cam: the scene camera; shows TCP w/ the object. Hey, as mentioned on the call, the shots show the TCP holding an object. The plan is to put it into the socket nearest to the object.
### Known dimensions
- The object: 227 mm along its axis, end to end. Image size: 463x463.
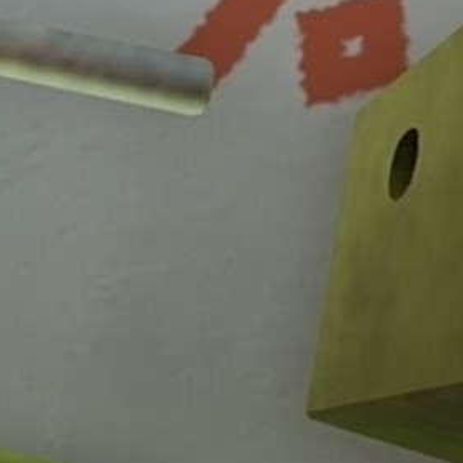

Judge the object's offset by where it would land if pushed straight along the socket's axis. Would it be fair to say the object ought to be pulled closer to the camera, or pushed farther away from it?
pushed
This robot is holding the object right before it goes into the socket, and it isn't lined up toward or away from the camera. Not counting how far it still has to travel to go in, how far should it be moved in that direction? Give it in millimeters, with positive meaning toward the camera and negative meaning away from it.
-1.5 mm
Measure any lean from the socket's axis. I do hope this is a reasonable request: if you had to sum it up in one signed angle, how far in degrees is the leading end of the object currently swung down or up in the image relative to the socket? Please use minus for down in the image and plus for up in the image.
+4.6°
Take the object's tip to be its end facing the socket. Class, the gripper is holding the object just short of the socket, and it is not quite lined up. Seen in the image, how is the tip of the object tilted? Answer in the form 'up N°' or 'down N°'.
up 4.6°
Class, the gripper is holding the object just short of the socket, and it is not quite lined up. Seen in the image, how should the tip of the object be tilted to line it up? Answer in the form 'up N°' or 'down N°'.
down 4.6°
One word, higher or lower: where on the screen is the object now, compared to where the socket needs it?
higher
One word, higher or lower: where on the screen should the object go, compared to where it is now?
lower
